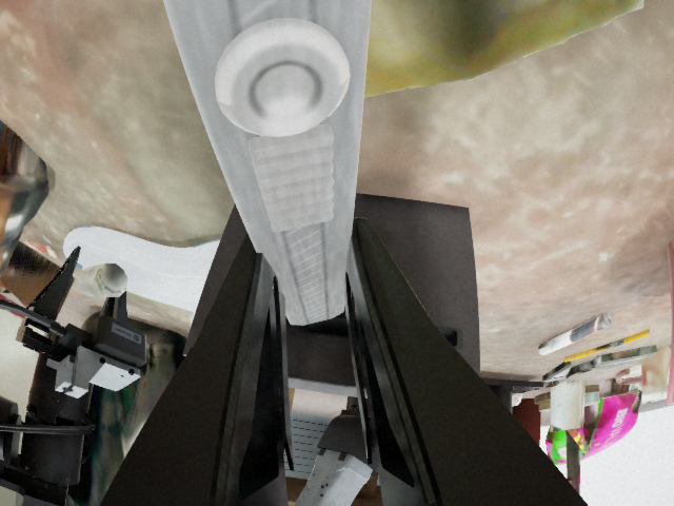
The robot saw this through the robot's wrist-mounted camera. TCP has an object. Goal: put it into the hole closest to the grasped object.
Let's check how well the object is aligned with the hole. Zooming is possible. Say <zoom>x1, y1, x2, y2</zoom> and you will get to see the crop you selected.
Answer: <zoom>220, 170, 450, 400</zoom>
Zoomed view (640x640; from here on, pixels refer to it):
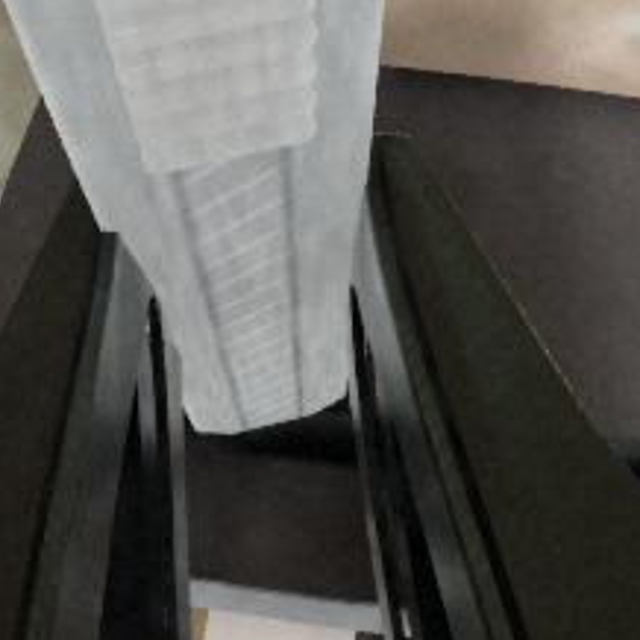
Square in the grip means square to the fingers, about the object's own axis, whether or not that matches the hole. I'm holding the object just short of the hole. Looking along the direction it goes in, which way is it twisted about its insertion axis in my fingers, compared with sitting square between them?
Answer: Counterclockwise
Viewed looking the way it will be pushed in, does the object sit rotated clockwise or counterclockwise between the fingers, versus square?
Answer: counterclockwise
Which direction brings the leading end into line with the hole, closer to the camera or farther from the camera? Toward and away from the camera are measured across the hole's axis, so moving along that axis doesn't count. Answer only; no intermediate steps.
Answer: Closer
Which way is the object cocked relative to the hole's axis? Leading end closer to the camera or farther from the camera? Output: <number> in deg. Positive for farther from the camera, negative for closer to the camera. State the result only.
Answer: 3.9
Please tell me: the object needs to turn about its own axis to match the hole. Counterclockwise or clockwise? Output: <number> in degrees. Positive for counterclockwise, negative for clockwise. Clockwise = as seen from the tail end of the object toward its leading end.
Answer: -22.8
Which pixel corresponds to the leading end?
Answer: (268, 405)
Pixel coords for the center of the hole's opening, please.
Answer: (312, 434)
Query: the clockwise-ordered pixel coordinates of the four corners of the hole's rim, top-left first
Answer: (238, 399), (393, 419), (387, 469), (229, 448)
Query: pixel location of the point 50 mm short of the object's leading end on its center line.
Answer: (242, 239)
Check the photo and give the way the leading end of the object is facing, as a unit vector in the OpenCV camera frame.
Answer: [-0.01, 0.47, 0.89]
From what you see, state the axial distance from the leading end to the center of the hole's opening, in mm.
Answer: 3 mm
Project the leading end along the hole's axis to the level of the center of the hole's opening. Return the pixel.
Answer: (269, 411)
